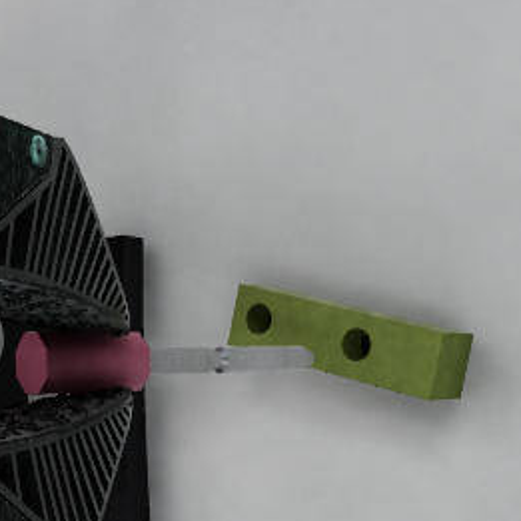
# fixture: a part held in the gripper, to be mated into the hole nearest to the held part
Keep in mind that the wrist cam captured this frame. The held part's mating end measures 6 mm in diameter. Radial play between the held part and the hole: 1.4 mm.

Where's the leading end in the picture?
(309, 358)
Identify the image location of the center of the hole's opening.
(356, 344)
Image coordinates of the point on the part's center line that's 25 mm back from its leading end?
(237, 359)
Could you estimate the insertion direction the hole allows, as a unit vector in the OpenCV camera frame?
[0.38, 0.03, 0.92]
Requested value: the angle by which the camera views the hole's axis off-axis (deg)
30°
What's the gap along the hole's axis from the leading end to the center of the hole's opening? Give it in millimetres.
20.4 mm
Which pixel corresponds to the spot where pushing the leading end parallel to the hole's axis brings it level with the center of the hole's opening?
(350, 358)
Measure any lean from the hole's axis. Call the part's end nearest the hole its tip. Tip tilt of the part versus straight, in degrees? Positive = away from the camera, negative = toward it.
-10°
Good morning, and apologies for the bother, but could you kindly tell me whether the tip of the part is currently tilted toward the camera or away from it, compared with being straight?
Toward
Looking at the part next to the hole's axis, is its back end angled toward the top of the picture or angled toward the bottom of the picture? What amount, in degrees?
Down, 1°
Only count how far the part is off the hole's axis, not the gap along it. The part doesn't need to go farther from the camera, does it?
No, it doesn't.
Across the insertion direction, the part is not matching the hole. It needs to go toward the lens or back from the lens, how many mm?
Toward the lens, 1.5 mm.
